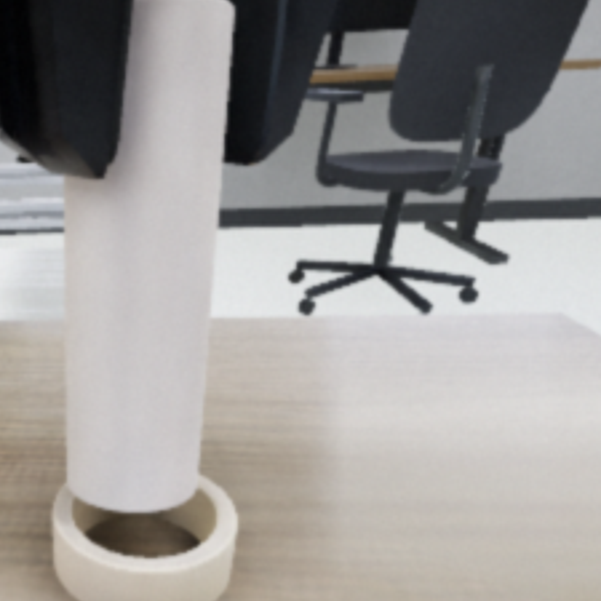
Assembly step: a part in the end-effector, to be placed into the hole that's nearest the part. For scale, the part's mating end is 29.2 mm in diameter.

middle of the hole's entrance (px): (143, 507)
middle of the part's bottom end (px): (130, 481)
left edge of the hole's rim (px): (70, 502)
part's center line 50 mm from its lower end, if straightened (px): (138, 261)
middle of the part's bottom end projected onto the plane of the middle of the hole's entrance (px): (130, 496)
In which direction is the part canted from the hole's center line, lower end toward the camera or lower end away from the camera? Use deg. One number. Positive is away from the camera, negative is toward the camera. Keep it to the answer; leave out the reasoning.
-8
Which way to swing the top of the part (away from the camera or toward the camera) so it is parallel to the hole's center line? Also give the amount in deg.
toward, 8°
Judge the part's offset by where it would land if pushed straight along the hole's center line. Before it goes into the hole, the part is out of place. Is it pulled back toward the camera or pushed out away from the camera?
Pushed out
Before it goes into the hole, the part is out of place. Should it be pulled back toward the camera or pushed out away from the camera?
Pulled back
